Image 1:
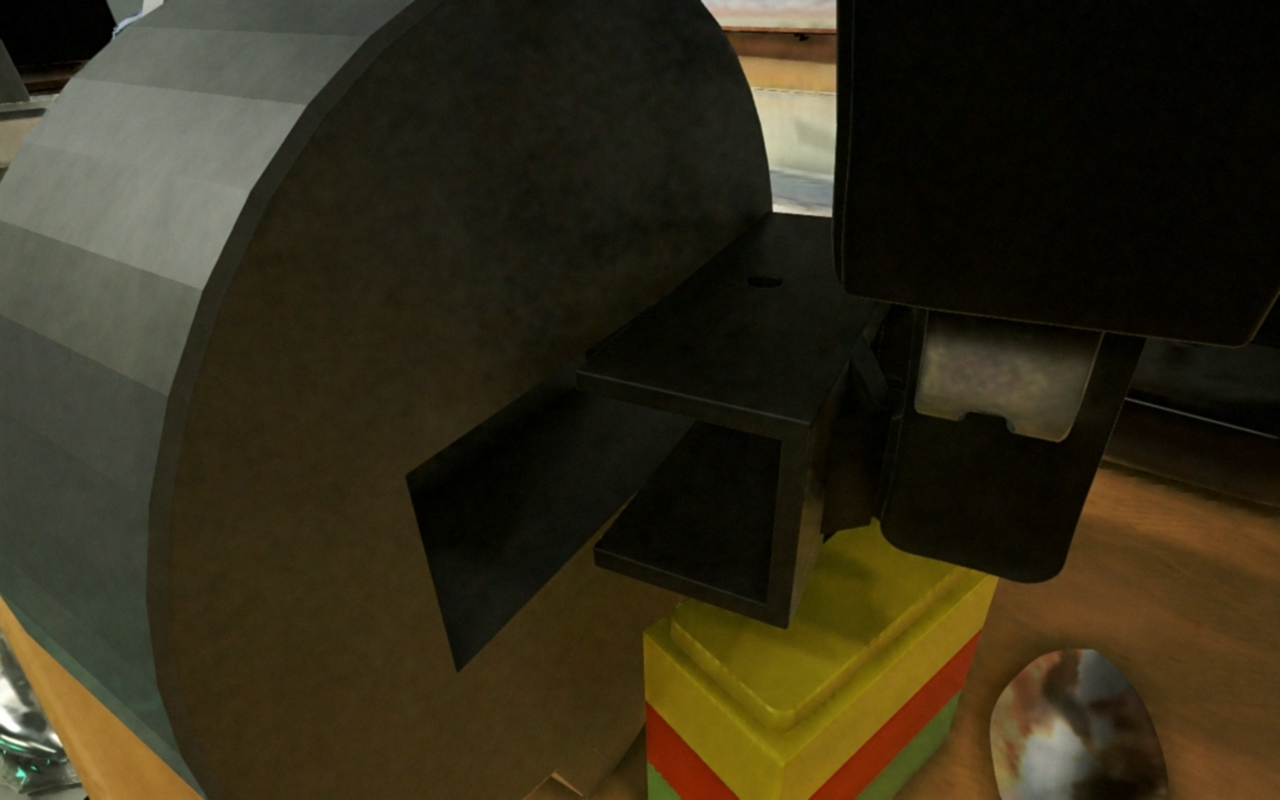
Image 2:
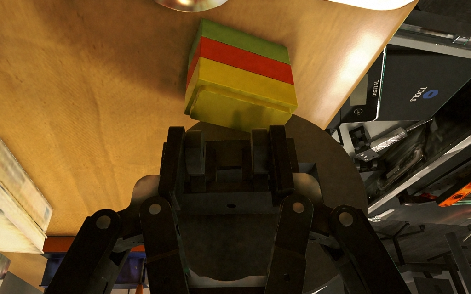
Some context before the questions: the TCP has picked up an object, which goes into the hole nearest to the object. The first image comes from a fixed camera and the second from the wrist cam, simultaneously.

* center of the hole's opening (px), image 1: [605, 435]
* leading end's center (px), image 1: [689, 358]
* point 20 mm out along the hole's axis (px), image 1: [712, 473]
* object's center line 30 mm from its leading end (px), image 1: [857, 393]
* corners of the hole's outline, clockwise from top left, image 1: [405, 475], [716, 258], [711, 415], [455, 675]
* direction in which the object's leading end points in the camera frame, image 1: [-0.89, -0.22, 0.39]
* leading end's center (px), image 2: [231, 189]
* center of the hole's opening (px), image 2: [263, 185]
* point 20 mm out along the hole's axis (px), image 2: [268, 169]
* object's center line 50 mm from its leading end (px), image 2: [227, 144]
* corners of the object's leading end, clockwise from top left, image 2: [173, 168], [287, 164], [294, 212], [168, 217]
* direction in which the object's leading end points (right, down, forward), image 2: [0.03, 0.57, 0.82]
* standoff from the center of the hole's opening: 4 mm
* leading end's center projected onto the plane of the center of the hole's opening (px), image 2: [230, 192]
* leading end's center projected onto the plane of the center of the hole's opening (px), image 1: [671, 353]
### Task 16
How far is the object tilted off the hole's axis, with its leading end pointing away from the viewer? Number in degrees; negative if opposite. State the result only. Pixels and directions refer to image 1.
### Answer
-5
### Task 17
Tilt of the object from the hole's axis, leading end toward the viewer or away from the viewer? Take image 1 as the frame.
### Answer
toward
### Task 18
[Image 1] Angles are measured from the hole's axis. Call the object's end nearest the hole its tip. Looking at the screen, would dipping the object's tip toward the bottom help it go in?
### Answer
No
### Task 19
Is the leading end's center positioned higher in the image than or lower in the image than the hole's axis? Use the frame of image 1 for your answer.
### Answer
higher
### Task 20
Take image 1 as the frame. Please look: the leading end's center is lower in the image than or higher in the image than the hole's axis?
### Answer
higher
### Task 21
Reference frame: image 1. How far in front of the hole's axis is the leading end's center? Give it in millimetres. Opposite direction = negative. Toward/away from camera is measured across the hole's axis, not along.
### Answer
-15
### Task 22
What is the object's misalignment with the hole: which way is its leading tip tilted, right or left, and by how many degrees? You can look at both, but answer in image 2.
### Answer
Right, 6 degrees
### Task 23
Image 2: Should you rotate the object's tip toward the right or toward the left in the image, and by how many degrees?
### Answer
Toward the left, 6°
